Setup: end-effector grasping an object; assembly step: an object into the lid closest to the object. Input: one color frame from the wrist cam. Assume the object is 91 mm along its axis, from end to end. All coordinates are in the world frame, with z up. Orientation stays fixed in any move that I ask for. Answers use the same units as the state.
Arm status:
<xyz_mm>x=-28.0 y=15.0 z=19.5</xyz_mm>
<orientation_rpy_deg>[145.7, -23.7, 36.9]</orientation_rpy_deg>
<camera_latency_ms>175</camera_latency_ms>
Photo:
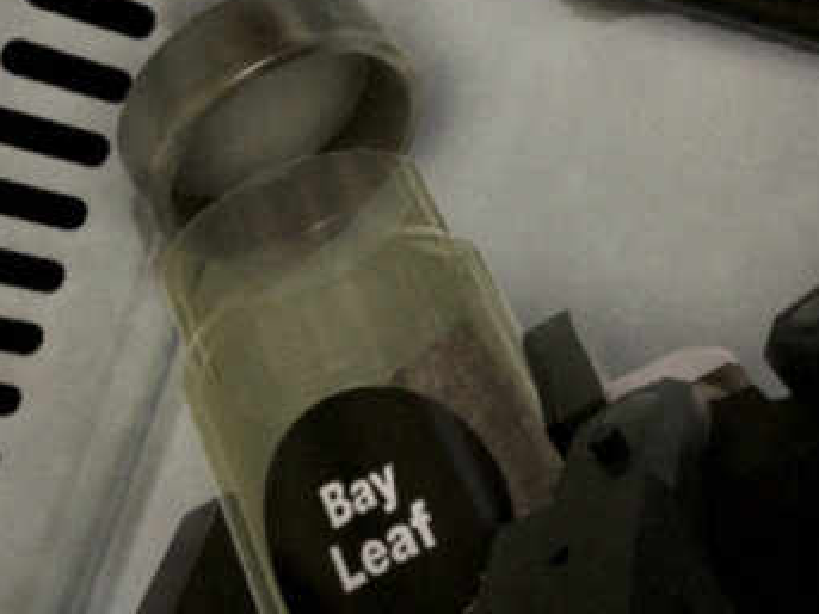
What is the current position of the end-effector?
x=-28.0 y=15.0 z=19.5
